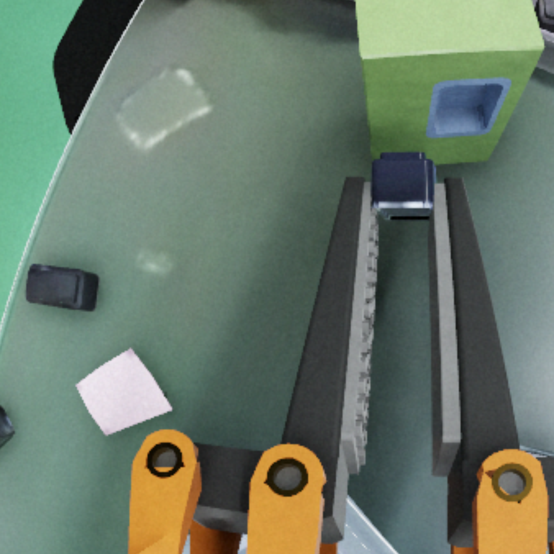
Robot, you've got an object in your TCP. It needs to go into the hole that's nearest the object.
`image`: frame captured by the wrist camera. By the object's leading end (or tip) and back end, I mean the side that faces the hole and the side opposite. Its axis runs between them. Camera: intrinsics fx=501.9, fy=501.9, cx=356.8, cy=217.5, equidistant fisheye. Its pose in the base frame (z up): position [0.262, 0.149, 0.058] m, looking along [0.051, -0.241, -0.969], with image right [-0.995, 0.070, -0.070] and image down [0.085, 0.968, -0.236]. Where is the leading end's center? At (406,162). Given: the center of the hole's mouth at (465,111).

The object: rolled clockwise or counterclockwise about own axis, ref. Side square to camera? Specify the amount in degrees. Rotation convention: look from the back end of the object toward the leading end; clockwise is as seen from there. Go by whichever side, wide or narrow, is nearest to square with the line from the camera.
counterclockwise, 5 deg

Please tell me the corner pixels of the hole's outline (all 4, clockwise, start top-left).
(439,86), (505,83), (485,130), (431,134)

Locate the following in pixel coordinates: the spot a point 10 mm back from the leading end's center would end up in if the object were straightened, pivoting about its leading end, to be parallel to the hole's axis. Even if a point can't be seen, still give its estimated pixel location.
(410,201)

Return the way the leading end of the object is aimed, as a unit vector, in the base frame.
[-0.10, -0.99, 0.12]

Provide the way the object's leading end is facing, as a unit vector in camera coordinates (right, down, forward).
[0.02, -0.99, 0.11]

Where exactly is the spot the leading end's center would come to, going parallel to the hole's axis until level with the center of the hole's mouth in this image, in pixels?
(401,115)

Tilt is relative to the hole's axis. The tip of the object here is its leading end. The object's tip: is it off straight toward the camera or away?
Toward, by 6°.

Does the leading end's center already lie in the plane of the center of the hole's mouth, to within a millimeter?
no

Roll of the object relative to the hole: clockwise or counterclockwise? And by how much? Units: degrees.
counterclockwise, 7 deg

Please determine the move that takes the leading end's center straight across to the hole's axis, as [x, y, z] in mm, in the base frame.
[-16.8, 0.0, 0.1]

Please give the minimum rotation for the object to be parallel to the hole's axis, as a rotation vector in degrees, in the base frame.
[7, 0, 6]

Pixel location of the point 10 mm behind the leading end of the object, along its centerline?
(406,202)

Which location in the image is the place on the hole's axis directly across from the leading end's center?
(472,157)

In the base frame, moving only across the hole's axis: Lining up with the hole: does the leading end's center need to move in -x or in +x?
-x

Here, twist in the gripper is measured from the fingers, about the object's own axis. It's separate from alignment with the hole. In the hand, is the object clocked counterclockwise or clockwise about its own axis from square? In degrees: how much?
counterclockwise, 6 deg

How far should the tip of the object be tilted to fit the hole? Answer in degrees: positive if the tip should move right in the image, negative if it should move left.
-7°

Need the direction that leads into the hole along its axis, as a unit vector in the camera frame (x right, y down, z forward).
[-0.07, -0.97, 0.24]

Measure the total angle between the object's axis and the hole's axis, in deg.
9 deg
